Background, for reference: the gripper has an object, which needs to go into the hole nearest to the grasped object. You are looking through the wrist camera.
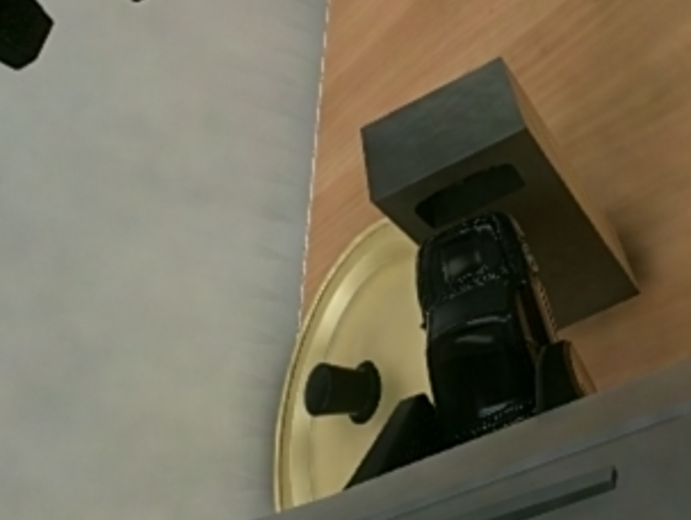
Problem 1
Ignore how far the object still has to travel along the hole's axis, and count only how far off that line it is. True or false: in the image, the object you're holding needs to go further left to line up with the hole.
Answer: False
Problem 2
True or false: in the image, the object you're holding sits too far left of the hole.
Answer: True
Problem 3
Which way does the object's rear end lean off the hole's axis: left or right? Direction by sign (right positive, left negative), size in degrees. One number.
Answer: +1
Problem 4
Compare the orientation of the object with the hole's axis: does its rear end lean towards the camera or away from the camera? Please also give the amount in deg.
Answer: 8 degrees away
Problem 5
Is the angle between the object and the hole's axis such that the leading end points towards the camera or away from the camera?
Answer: Towards
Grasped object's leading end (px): [462, 225]
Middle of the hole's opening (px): [468, 195]
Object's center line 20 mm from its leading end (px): [481, 298]
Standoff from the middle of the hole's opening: 8.9 mm
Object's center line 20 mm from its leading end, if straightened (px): [478, 293]
